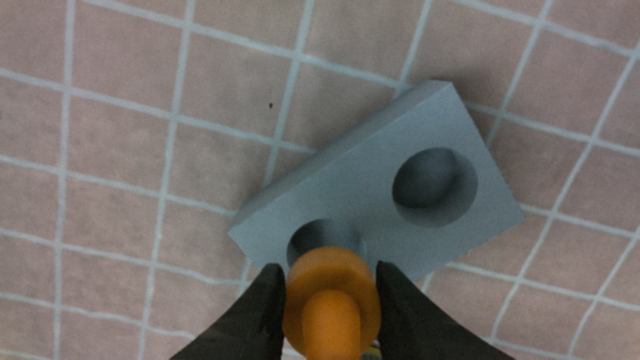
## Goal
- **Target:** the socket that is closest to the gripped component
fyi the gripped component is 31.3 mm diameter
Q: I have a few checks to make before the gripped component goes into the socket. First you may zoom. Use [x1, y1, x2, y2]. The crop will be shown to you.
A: [230, 140, 440, 350]
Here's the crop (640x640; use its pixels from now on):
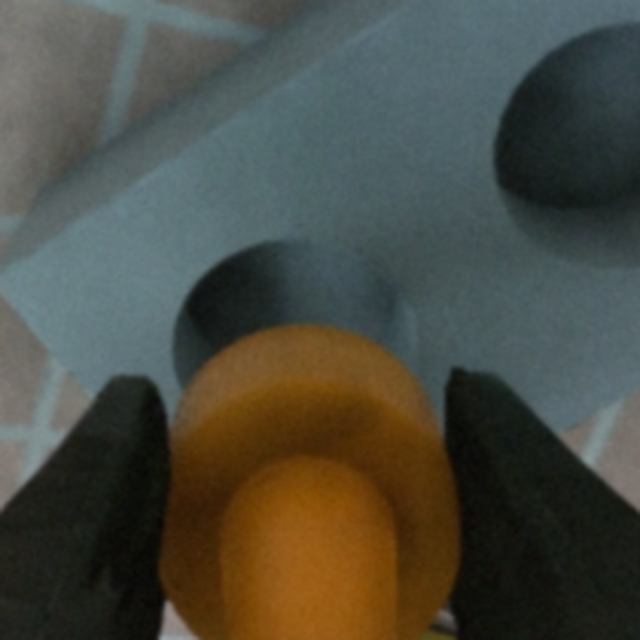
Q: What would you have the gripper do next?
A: Swing the gripped component's tail end 13 degrees farther from the camera, pivoting on its leading end. Move the gripped component 1 mm closer to the camera. Then guide it straight in.
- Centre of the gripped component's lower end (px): (304, 458)
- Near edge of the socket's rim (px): (288, 238)
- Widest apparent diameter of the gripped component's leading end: 276 px
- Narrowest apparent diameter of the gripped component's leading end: 266 px
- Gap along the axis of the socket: 22 mm
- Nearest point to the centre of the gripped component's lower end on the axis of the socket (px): (299, 453)
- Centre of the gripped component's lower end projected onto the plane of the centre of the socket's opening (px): (298, 354)
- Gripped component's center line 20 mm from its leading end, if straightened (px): (311, 588)
